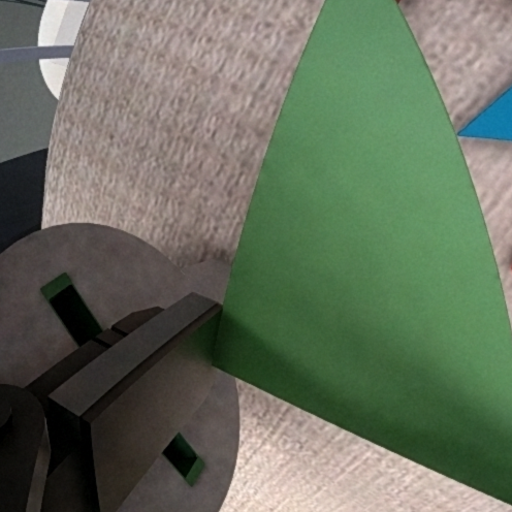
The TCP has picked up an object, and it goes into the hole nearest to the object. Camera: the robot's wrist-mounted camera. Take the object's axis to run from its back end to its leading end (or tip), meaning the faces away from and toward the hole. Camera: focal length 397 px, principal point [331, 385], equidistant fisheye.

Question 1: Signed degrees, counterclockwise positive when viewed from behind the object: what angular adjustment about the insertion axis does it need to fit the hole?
+2.5
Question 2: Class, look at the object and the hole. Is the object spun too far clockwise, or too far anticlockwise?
clockwise
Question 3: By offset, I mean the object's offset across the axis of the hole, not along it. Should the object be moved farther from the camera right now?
Yes
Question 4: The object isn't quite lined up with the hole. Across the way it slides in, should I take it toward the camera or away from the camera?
away
